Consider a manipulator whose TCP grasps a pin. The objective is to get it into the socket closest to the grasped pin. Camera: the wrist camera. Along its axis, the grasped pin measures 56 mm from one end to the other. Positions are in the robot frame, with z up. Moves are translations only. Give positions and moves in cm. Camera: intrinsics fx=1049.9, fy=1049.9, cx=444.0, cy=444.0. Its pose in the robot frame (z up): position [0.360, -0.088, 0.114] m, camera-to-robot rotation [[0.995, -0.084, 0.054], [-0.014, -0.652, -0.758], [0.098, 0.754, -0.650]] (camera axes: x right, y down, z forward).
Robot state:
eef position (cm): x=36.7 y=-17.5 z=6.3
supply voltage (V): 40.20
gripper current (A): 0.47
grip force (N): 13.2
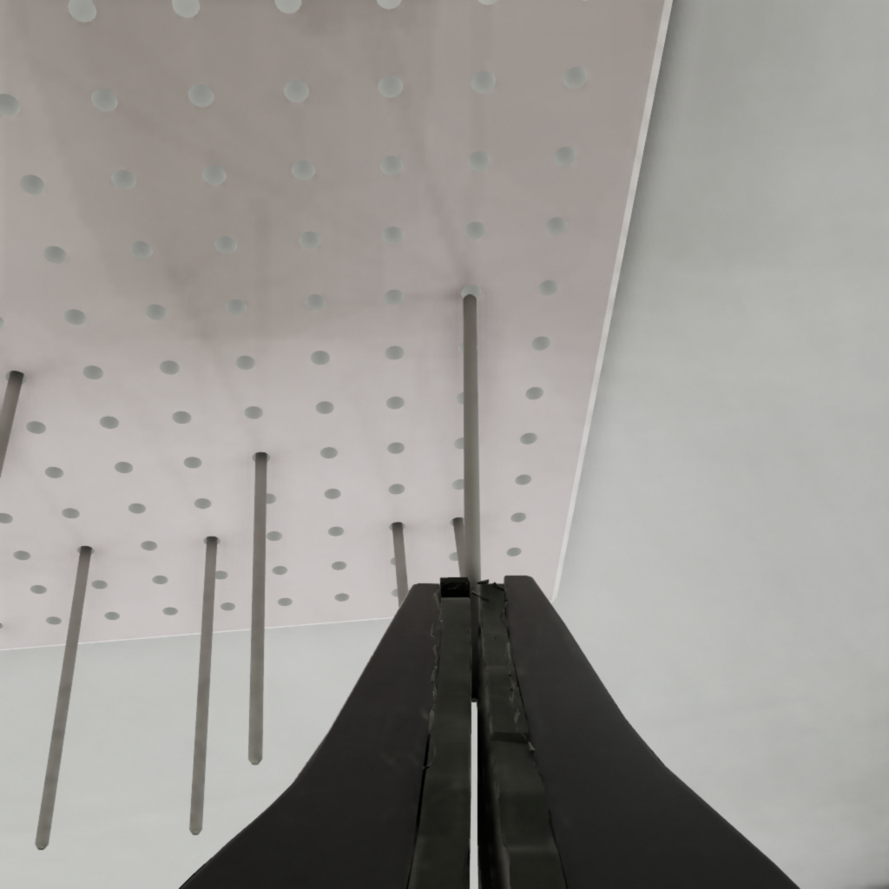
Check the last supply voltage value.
40.20 V

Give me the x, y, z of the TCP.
x=36.7 y=-17.5 z=6.3

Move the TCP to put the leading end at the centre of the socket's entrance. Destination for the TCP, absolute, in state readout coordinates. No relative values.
x=36.7 y=-17.5 z=6.2

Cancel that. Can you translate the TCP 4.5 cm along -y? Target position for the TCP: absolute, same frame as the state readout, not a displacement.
x=36.7 y=-22.0 z=6.3
